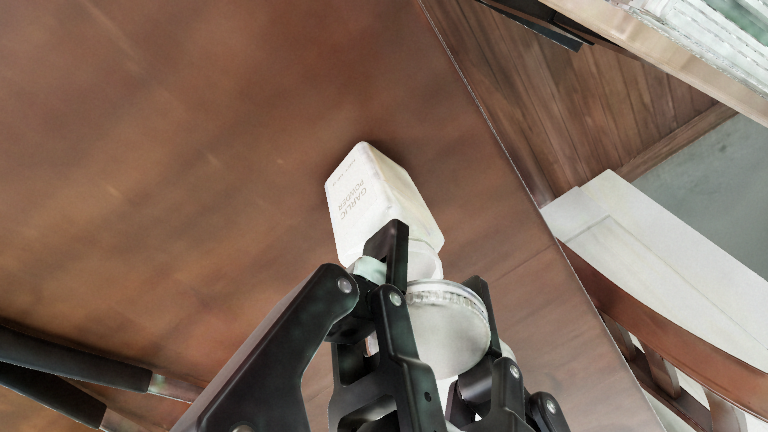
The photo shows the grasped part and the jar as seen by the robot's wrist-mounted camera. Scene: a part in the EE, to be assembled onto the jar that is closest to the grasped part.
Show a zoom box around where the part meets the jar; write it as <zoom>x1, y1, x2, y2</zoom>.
<zoom>290, 112, 610, 432</zoom>
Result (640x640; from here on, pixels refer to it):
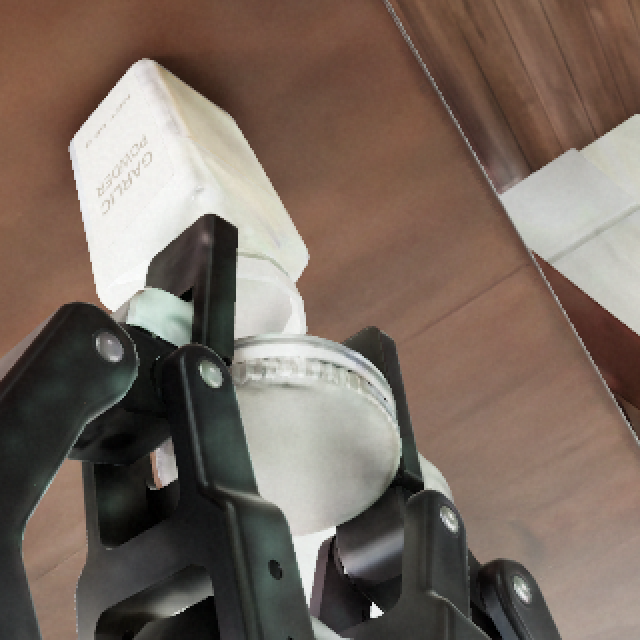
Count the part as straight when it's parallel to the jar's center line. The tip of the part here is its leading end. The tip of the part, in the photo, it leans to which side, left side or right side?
right
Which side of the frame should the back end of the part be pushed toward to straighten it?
Right
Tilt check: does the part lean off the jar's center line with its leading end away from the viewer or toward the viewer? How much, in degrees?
Away, 5.5 degrees
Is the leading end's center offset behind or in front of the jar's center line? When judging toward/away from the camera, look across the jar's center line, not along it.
In front
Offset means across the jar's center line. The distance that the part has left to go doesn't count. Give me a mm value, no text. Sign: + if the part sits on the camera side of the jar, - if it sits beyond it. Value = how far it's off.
16
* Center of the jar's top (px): (228, 337)
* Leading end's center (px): (273, 422)
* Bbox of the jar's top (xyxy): [148, 273, 306, 396]
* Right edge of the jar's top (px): (305, 308)
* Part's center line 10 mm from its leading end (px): (278, 466)
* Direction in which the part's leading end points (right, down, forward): [-0.01, -0.54, 0.84]
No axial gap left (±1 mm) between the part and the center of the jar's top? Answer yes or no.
No
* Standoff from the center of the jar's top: 39 mm
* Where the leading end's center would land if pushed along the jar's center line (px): (220, 287)
